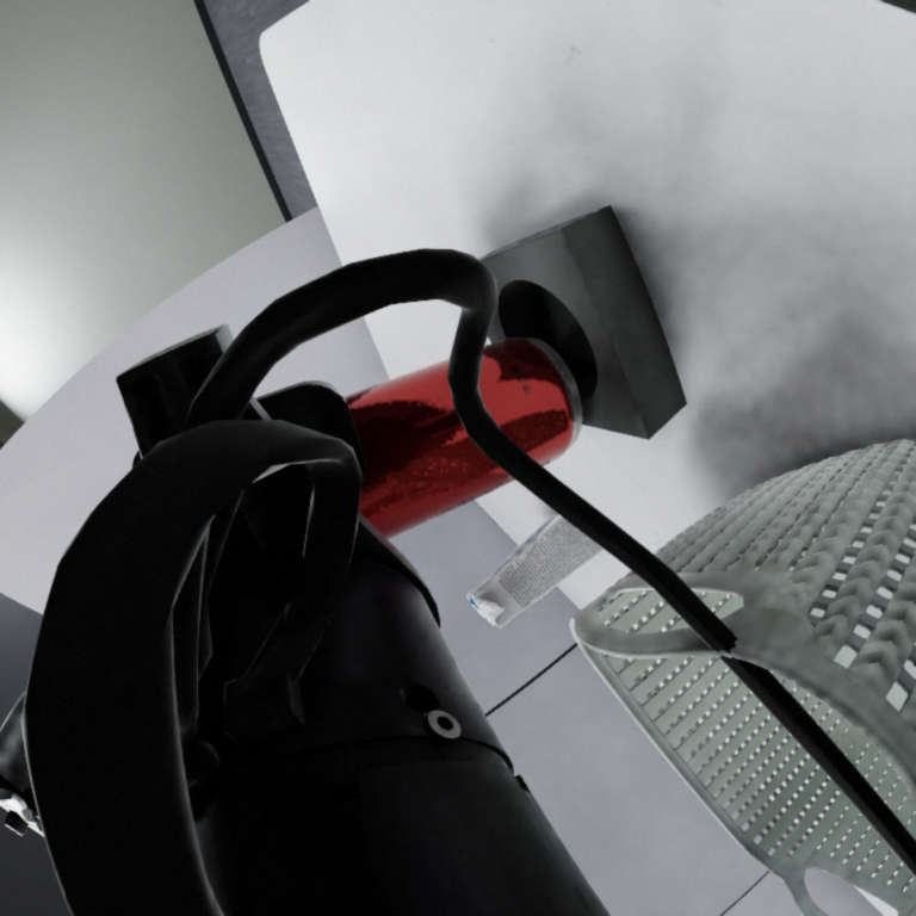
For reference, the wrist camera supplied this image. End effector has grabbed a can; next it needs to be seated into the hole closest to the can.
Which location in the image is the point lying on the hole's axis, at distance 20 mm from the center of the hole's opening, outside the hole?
(509, 367)

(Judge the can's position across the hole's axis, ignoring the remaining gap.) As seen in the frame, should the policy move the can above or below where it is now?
Above

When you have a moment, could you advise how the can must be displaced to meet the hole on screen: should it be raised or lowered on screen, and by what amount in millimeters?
Raised, 18.0 mm

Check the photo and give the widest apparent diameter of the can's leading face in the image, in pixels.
118

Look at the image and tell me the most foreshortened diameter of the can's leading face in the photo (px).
61

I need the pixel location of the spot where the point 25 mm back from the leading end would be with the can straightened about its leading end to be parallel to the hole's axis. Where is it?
(503, 424)

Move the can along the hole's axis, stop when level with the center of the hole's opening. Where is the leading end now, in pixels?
(556, 385)

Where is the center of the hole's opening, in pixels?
(544, 343)

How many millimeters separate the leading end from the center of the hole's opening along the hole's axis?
7.1 mm

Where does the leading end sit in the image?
(545, 393)

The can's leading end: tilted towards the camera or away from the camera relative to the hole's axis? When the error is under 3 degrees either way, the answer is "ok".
Away

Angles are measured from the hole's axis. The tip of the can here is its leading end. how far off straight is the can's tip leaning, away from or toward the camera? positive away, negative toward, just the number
+5°

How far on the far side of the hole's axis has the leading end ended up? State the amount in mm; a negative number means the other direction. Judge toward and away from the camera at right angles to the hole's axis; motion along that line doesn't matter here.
+13.3

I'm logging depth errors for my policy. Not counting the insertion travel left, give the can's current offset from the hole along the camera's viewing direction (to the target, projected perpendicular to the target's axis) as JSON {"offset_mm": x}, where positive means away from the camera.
{"offset_mm": 13.3}

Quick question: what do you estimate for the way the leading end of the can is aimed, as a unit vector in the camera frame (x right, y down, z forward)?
[0.87, -0.38, 0.31]

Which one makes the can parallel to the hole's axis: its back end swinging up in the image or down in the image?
Down

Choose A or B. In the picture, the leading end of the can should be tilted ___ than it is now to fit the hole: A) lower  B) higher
B
